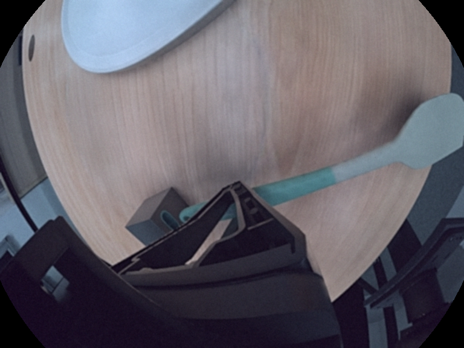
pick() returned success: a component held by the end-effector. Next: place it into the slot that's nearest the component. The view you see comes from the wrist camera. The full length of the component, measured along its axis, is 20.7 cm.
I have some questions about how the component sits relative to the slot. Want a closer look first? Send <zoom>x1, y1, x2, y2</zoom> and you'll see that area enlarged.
<zoom>140, 160, 260, 280</zoom>
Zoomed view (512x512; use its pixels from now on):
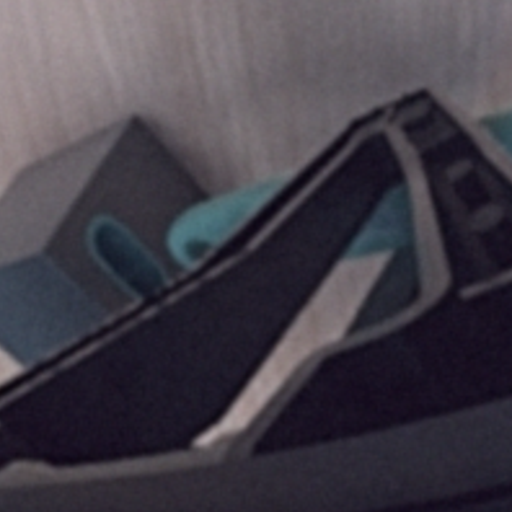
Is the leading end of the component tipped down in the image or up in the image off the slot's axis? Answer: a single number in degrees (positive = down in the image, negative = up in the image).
-2
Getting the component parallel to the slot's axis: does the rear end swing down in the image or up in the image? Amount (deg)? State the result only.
Up, 2 degrees
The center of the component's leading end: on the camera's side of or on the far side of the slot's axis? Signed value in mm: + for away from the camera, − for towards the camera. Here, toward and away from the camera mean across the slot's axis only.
4
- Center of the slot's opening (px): (129, 262)
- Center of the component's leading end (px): (179, 251)
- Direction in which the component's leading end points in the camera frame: [-0.83, 0.32, 0.45]
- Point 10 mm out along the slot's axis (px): (165, 252)
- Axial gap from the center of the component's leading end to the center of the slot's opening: 9 mm
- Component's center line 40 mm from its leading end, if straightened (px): (368, 195)
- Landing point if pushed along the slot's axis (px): (146, 261)
